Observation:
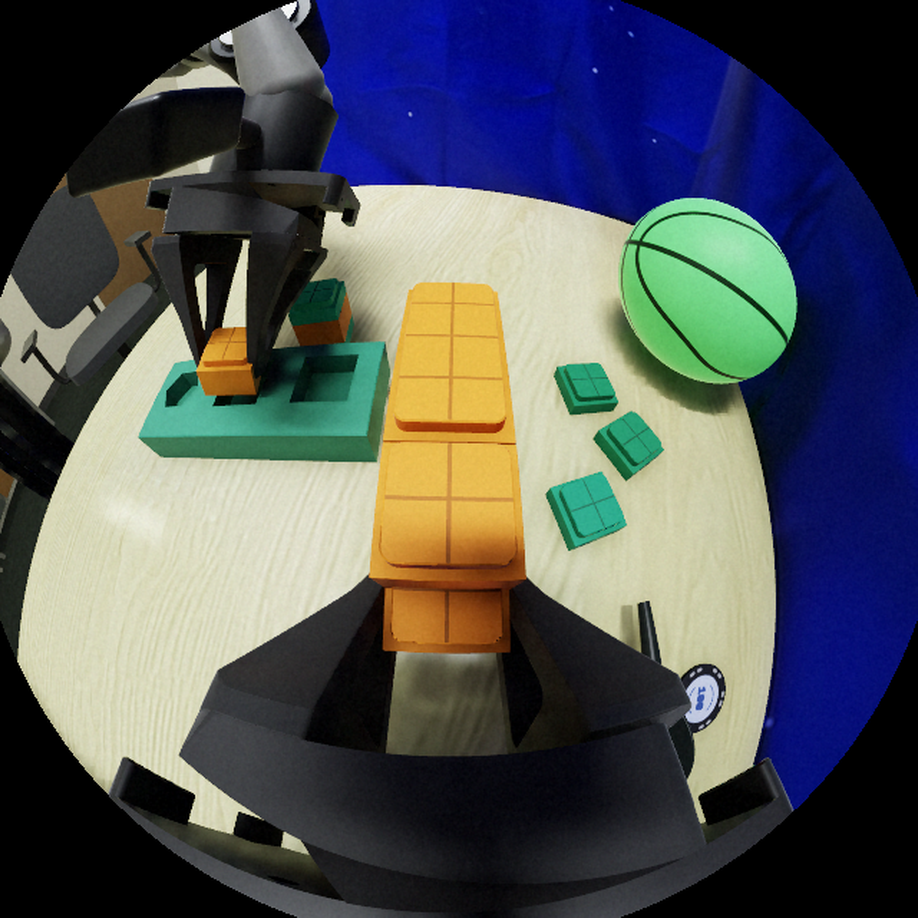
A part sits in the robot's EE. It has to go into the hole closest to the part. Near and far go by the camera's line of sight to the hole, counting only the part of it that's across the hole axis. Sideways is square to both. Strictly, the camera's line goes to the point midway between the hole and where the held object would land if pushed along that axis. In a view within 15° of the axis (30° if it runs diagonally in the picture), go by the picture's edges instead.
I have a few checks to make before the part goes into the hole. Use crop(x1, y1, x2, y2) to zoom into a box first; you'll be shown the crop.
crop(160, 300, 310, 450)
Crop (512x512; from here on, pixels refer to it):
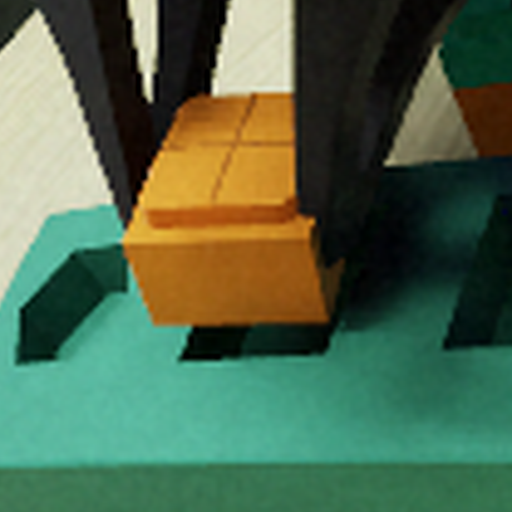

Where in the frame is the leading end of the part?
(260, 252)

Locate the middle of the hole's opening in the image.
(280, 281)

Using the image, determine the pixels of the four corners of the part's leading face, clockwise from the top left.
(202, 190), (365, 186), (329, 323), (153, 326)

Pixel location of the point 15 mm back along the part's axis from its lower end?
(244, 186)

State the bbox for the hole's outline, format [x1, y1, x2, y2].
[176, 203, 389, 362]

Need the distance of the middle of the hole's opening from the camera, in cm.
21.1 cm

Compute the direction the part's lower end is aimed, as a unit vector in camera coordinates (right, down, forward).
[-0.30, 0.50, 0.81]

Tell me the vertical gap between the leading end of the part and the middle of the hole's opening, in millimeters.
7.5

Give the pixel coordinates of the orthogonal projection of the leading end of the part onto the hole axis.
(262, 252)

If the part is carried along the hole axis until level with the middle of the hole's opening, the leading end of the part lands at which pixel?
(279, 280)

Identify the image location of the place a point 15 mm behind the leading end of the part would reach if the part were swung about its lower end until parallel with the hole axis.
(221, 191)

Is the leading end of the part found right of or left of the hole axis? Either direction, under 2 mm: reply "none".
none

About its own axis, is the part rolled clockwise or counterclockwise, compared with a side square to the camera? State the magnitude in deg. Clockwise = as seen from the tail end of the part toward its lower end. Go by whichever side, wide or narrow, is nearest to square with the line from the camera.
25 deg clockwise

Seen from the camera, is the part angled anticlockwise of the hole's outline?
Yes

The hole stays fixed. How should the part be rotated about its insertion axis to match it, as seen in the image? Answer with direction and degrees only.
clockwise 10 degrees

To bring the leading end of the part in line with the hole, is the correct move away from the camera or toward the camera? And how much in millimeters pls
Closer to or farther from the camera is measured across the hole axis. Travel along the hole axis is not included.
0.4 mm toward

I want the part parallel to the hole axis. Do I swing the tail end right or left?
Left

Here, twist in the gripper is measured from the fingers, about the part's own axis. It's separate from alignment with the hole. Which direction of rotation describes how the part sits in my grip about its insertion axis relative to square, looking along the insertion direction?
Counterclockwise

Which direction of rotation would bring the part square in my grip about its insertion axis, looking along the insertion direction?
Clockwise
